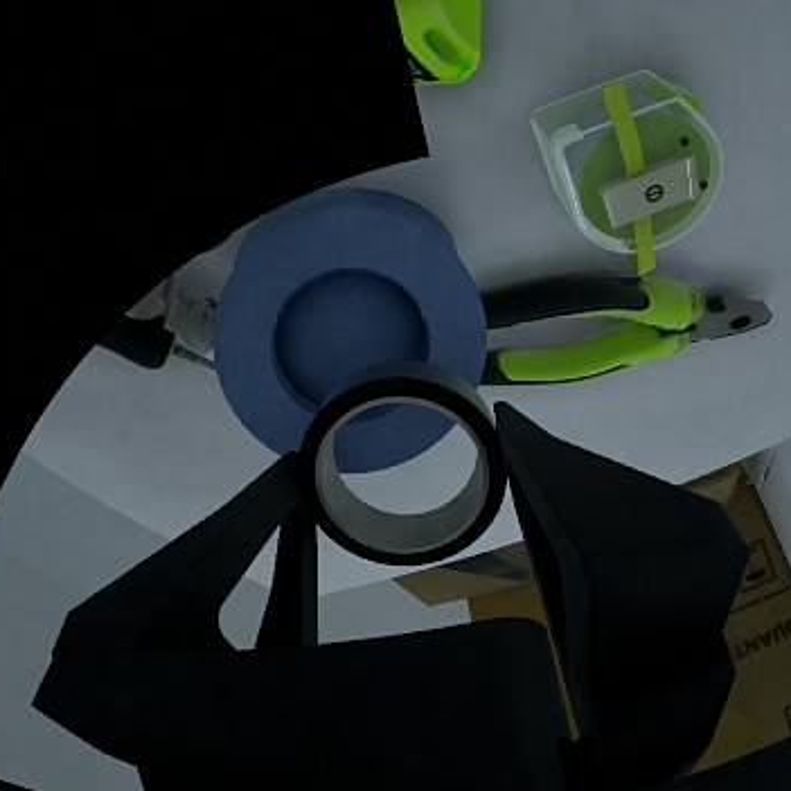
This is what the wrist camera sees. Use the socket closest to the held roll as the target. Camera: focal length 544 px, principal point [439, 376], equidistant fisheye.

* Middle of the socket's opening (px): [350, 348]
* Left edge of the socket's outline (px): [272, 362]
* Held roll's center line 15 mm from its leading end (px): [402, 475]
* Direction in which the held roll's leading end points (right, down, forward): [-0.02, -0.26, 0.97]
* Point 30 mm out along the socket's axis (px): [351, 375]
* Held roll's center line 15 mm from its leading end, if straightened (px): [411, 477]
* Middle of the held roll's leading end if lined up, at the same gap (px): [352, 383]
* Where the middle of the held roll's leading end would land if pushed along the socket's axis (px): [392, 405]
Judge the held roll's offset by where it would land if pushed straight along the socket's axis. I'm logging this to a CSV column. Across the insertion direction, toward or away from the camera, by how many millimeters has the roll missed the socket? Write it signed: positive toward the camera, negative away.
-21.6
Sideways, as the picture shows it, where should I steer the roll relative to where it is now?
Further left
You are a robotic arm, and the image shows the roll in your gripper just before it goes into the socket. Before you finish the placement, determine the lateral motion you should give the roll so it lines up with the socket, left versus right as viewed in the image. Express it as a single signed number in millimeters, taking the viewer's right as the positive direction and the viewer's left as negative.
-10.2 mm
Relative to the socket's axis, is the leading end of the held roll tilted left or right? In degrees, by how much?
Right, 8°
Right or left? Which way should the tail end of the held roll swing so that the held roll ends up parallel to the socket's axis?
Right
